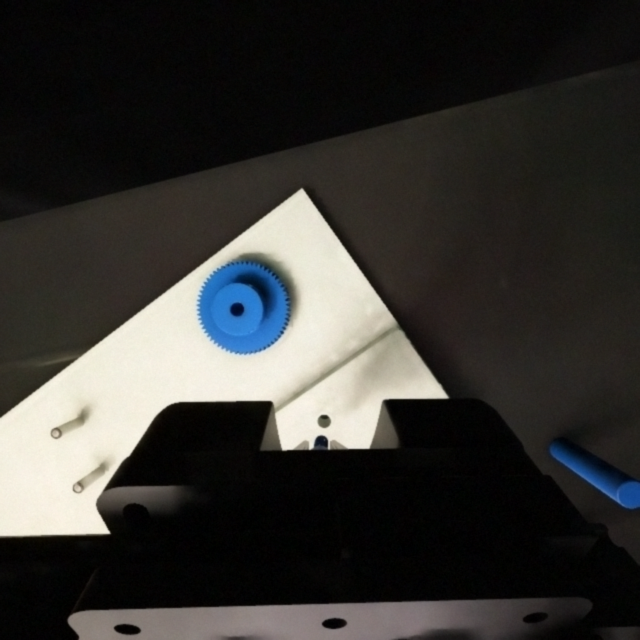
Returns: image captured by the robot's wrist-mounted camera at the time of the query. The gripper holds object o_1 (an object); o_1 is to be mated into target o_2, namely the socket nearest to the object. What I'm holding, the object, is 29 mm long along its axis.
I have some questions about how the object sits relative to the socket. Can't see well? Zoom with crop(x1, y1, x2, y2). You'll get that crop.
crop(270, 400, 370, 500)
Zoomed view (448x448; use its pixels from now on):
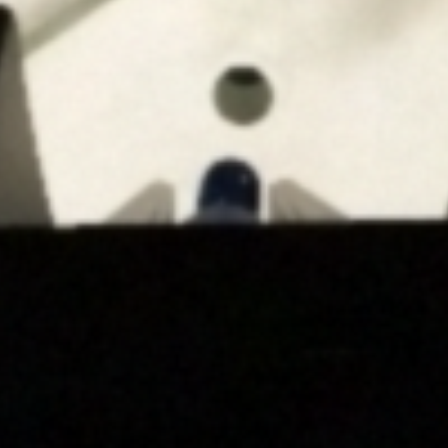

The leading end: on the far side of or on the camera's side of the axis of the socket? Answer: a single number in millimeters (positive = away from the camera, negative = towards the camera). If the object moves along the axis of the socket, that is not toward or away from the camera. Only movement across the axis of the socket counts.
4.0

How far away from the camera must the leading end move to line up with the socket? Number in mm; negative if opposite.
-4.0

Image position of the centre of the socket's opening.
(243, 95)

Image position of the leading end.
(230, 187)

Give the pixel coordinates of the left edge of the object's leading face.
(199, 184)

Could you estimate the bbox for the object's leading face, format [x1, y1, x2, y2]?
[199, 156, 261, 218]

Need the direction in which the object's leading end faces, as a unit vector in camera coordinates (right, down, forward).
[0.04, 0.02, 1.00]

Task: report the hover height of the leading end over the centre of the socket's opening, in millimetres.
19.7 mm

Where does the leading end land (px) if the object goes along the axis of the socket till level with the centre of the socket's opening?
(236, 121)

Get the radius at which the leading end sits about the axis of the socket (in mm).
4.1 mm
